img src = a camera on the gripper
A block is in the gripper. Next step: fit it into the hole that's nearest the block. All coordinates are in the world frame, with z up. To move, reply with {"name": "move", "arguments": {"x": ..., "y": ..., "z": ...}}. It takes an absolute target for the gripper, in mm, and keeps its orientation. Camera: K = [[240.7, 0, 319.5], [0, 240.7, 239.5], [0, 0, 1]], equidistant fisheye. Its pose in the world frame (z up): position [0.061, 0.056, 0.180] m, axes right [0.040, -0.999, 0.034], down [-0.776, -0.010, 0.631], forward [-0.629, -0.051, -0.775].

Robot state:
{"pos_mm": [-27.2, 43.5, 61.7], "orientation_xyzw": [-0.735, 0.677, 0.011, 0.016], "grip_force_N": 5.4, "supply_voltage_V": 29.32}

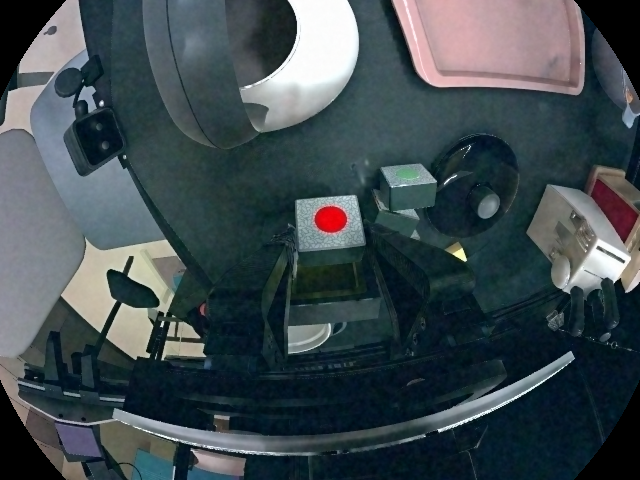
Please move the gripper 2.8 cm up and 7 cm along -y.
{"name": "move", "arguments": {"x": -27.2, "y": -26.5, "z": 89.7}}
